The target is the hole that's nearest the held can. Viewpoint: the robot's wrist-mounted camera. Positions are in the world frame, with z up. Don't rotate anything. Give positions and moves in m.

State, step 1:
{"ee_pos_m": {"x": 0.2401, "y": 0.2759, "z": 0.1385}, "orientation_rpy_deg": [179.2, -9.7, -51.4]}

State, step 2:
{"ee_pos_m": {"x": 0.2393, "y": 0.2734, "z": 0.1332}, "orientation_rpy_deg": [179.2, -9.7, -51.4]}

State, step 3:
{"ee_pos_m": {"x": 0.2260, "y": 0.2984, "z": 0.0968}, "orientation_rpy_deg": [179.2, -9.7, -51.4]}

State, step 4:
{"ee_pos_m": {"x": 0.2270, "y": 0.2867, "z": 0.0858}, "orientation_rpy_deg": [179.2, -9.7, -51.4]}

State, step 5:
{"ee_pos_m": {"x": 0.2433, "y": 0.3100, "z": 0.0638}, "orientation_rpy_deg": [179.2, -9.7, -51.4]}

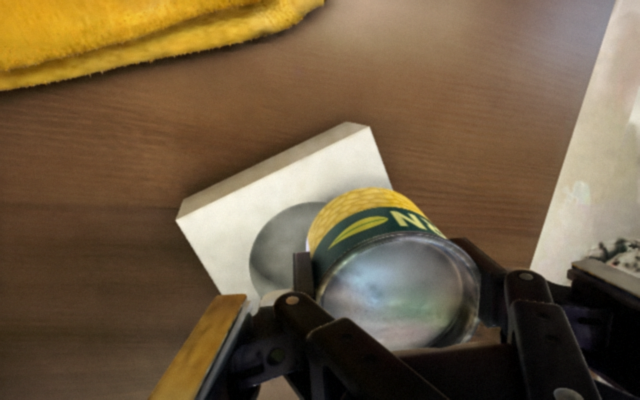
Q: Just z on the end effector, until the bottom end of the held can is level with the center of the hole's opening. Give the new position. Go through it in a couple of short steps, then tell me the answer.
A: Now at {"x": 0.2433, "y": 0.3100, "z": 0.0638}
Move by {"x": 0.0000, "y": 0.0000, "z": -0.0062}
x: 0.2433 + 0.0000 = 0.2433
y: 0.3100 + 0.0000 = 0.3100
z: 0.0638 - 0.0062 = 0.0576
Answer: {"x": 0.2433, "y": 0.3100, "z": 0.0576}
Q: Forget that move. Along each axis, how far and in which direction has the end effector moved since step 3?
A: {"x": 0.0173, "y": 0.0116, "z": -0.0330}
